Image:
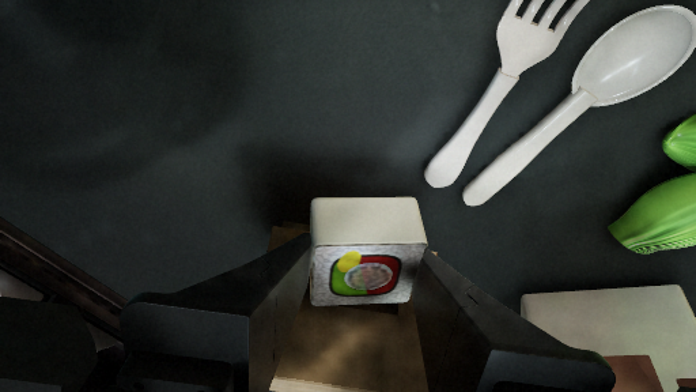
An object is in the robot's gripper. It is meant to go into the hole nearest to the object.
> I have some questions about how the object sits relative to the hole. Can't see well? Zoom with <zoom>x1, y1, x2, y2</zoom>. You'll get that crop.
<zoom>220, 170, 430, 380</zoom>
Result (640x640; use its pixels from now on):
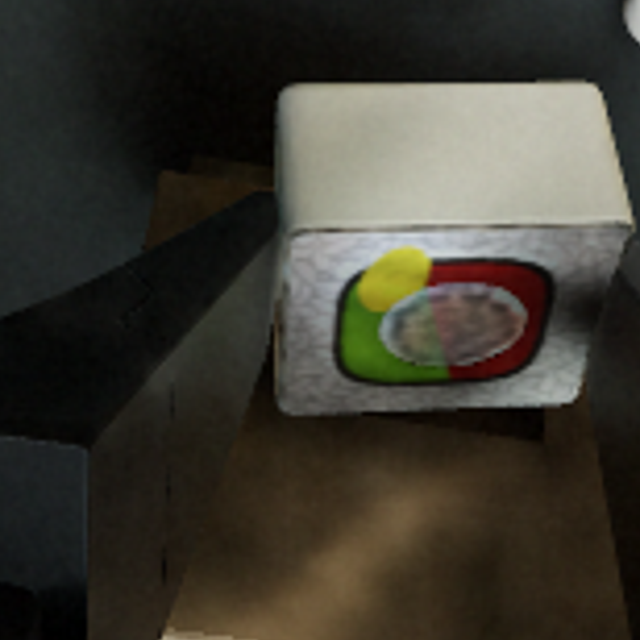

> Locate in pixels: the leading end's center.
[419, 337]

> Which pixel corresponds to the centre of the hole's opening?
[432, 338]

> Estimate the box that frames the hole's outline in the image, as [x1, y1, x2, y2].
[271, 234, 583, 448]

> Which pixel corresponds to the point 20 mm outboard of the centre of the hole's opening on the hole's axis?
[455, 278]

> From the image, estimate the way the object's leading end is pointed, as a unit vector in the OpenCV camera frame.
[-0.07, 0.69, 0.72]

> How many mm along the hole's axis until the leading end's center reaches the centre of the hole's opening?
5 mm

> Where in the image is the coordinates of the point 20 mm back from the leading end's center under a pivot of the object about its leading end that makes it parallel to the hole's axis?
[440, 276]

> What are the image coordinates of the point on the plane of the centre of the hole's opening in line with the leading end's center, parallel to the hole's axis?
[414, 350]

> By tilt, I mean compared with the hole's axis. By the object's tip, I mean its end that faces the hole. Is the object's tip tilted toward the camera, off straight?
Yes.

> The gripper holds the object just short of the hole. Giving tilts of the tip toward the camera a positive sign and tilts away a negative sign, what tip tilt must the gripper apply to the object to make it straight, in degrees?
-12°

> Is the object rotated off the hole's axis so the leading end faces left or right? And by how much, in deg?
6 degrees right

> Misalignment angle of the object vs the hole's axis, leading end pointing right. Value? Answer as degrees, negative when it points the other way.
6

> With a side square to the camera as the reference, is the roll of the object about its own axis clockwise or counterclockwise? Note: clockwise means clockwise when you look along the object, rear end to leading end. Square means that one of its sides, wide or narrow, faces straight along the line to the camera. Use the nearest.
Counterclockwise

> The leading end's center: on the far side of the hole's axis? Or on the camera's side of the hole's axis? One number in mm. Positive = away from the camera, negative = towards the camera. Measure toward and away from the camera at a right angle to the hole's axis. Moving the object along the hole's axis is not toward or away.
-3

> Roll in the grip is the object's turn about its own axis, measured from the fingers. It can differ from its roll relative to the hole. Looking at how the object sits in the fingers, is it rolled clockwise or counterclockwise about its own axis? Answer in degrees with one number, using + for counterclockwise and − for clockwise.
10

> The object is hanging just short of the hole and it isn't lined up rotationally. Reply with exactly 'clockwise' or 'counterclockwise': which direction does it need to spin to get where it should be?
clockwise
